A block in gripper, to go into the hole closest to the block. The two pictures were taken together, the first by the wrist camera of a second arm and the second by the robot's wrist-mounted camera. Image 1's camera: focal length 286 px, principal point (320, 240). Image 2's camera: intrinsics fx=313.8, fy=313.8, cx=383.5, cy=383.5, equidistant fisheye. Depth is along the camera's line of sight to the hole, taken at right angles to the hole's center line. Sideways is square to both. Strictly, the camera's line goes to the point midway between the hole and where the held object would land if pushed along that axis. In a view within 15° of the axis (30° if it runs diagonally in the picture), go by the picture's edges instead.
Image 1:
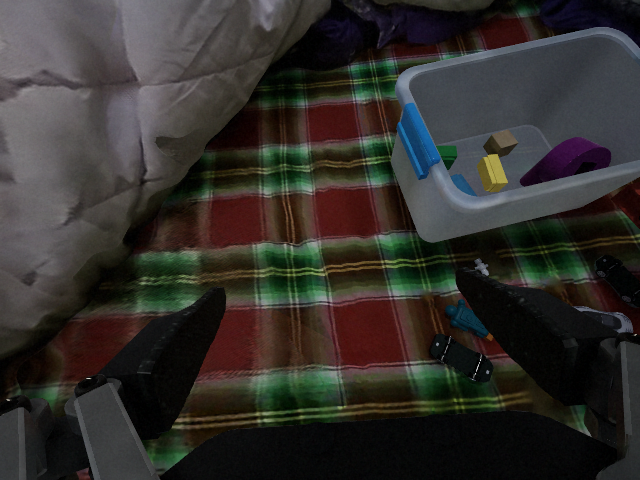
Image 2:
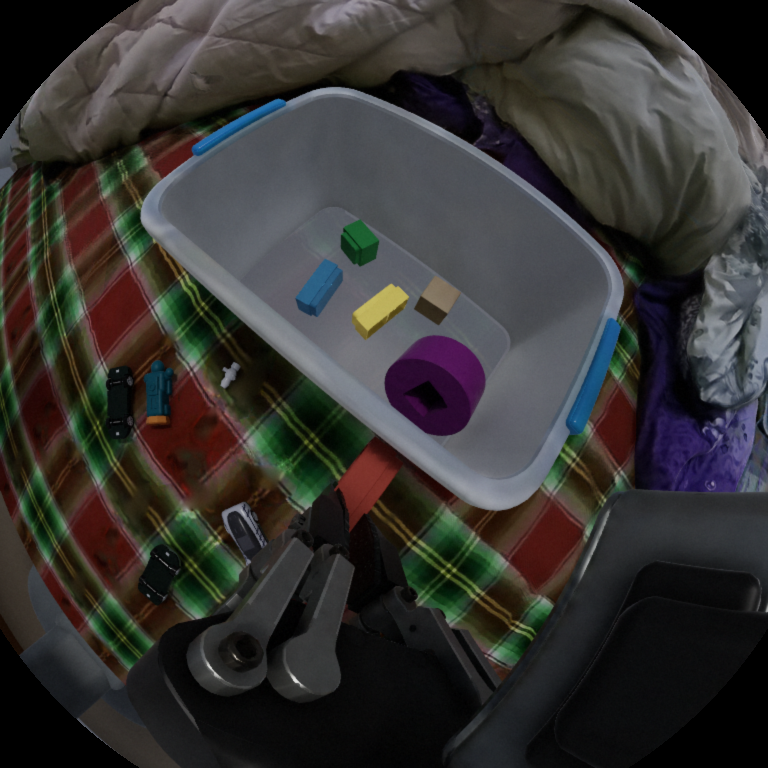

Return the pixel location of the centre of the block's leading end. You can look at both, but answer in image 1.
(627, 189)

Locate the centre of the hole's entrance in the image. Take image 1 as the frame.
(583, 172)

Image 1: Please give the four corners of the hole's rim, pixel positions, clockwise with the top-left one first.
(583, 161), (598, 162), (583, 181), (568, 181)

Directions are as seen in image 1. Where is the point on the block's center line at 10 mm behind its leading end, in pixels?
(635, 197)

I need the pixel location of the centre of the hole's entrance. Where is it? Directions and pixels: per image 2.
(425, 400)

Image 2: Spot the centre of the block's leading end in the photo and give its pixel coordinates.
(385, 451)

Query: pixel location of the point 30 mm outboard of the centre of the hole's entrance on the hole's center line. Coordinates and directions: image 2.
(401, 431)

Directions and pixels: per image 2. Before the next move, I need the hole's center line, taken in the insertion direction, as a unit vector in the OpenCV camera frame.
[0.52, -0.55, 0.65]

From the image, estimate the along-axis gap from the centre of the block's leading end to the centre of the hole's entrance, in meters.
0.0513

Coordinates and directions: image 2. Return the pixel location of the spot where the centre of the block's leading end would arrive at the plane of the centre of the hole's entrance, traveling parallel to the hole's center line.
(430, 392)

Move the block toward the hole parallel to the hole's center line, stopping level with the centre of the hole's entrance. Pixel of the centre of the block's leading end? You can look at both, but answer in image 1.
(585, 166)

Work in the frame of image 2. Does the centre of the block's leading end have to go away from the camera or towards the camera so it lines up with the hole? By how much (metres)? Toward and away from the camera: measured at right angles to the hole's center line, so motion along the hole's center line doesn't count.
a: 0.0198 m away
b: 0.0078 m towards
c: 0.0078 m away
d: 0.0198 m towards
c

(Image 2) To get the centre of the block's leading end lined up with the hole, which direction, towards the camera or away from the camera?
Away

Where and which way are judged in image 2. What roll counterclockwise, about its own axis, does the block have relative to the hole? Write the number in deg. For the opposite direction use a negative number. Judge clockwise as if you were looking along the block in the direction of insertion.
15

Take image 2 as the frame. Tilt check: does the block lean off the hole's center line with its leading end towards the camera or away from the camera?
Towards

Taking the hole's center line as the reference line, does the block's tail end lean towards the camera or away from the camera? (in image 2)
Away

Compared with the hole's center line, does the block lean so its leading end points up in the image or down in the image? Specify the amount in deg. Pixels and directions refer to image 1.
14° up
